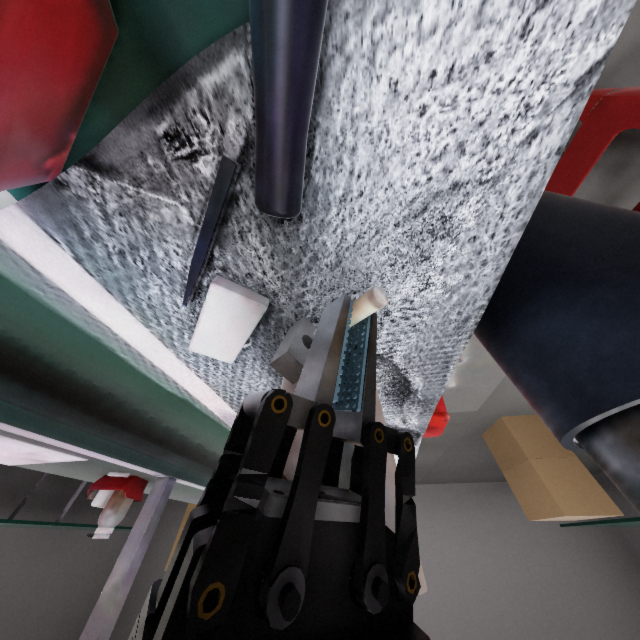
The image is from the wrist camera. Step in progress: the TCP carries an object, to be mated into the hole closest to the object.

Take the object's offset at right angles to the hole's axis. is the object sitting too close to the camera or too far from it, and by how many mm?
too close to the camera, 3 mm
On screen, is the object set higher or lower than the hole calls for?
lower
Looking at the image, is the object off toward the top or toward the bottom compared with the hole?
It's off toward the bottom of the image.
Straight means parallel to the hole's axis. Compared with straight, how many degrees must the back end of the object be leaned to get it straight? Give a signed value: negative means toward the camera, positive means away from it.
+16.1°
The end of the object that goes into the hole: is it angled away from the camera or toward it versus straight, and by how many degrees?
Away from the camera, 16.1°
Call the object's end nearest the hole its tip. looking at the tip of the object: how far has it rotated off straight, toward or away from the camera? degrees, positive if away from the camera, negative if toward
+16.1°
